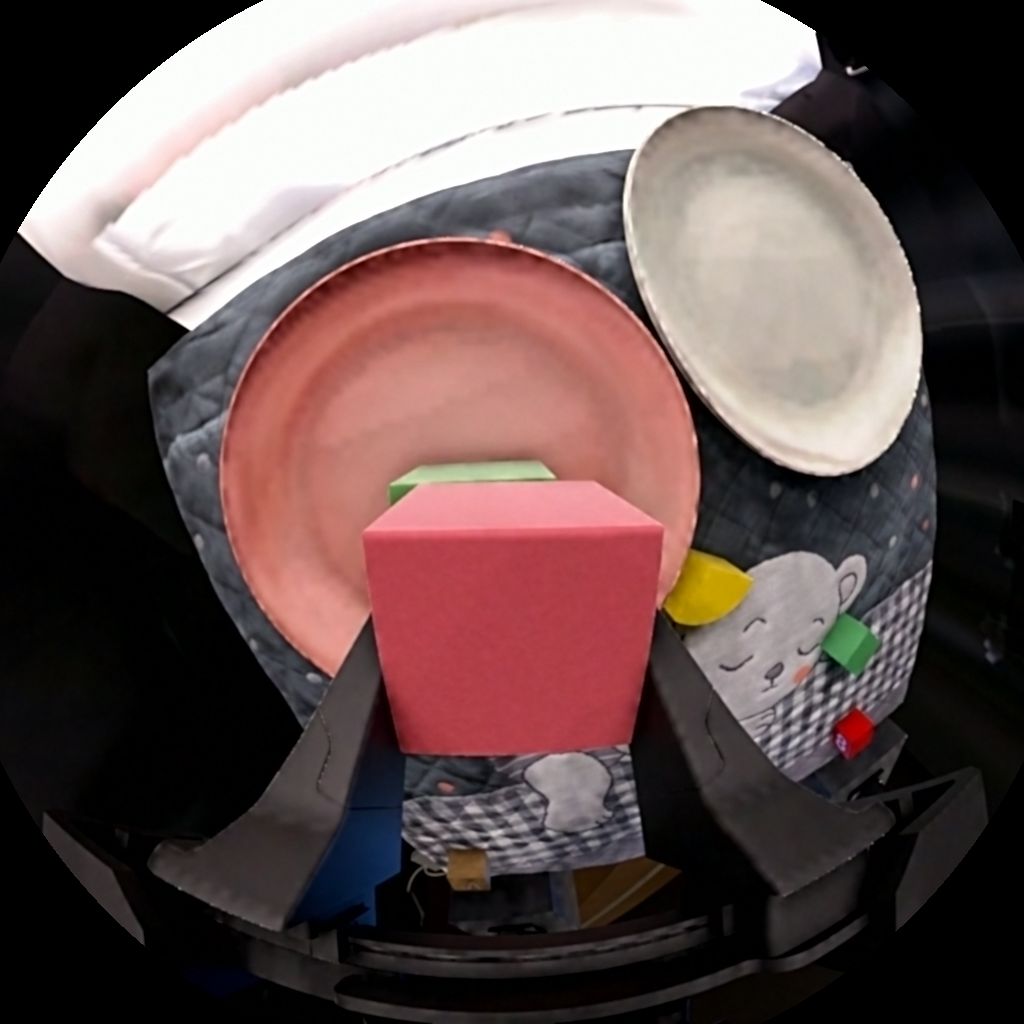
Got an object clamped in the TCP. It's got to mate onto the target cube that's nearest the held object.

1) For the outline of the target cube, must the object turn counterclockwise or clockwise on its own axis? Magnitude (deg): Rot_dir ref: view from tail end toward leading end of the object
1° counterclockwise
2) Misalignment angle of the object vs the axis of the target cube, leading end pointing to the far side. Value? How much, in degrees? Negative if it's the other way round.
0
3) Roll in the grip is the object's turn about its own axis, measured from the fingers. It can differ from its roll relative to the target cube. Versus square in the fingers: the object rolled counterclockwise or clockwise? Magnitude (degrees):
1° clockwise
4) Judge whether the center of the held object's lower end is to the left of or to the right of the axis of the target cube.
Right
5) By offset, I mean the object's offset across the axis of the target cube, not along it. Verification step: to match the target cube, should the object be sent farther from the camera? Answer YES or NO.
YES
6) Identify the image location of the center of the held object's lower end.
(508, 565)
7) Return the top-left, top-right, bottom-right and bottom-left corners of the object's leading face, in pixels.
(418, 483), (594, 480), (586, 634), (431, 638)
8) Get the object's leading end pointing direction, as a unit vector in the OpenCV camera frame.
[-0.04, -0.23, 0.97]
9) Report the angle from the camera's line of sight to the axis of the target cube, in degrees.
21
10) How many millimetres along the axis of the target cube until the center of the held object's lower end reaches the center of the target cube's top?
3.2 mm
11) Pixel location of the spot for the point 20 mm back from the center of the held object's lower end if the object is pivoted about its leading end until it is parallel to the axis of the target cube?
(510, 595)
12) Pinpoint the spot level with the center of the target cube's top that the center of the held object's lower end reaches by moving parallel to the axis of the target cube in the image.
(508, 562)
